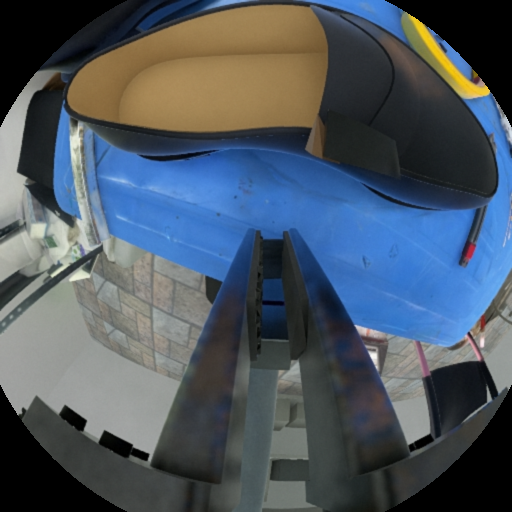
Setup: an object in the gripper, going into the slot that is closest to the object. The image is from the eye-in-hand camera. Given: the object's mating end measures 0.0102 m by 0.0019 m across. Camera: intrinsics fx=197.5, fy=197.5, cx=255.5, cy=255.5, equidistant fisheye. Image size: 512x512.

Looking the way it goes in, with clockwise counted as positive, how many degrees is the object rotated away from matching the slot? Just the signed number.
-10

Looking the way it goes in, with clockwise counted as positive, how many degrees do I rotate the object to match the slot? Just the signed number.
+10

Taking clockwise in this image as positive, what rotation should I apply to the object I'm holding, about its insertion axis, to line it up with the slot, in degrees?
+10°

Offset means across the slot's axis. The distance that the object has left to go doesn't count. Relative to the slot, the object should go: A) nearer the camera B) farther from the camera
A

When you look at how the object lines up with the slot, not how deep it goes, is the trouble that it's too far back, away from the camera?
Yes
